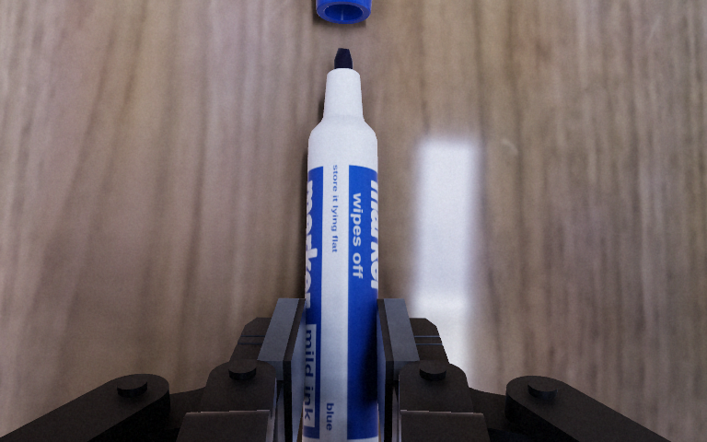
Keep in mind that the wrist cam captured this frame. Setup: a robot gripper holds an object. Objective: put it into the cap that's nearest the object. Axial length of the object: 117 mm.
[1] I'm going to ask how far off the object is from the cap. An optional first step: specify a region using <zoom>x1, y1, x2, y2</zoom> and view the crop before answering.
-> <zoom>230, 0, 460, 230</zoom>
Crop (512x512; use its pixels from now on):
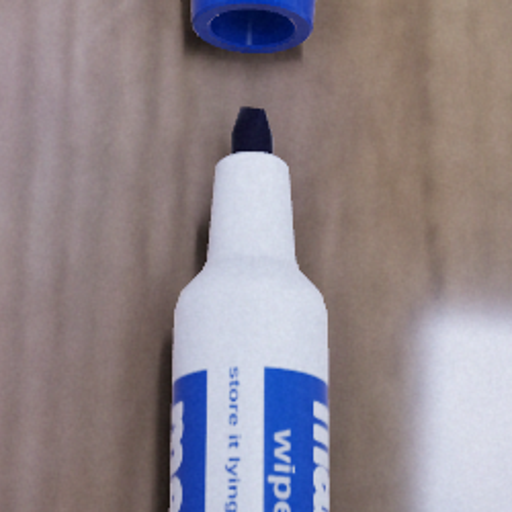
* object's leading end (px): [248, 102]
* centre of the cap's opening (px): [252, 29]
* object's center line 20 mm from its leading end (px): [246, 257]
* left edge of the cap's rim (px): [209, 27]
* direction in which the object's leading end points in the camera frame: [0.00, -0.98, 0.20]
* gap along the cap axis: 11.4 mm
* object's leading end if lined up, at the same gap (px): [249, 116]
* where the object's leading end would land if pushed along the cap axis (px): [250, 12]
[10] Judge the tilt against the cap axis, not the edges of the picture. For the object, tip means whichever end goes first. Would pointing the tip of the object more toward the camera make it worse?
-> No
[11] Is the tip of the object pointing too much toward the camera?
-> No
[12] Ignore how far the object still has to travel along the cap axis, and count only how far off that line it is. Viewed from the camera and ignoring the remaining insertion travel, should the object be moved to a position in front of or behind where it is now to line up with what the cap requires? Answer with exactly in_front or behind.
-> behind
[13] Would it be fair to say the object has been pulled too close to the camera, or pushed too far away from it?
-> pulled
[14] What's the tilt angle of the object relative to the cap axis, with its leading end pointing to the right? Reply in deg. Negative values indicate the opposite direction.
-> -1
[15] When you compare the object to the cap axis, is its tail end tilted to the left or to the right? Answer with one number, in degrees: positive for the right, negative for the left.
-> 1
